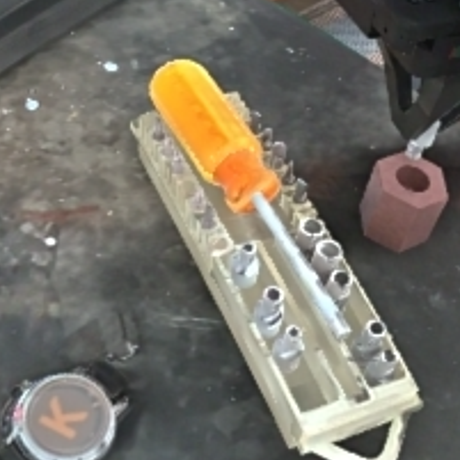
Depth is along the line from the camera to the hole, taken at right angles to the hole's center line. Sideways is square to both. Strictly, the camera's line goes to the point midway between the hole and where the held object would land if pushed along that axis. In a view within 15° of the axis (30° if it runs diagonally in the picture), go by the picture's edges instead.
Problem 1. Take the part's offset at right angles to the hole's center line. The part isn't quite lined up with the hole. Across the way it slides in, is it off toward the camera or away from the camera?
away

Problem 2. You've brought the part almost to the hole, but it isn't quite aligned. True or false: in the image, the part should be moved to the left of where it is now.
False
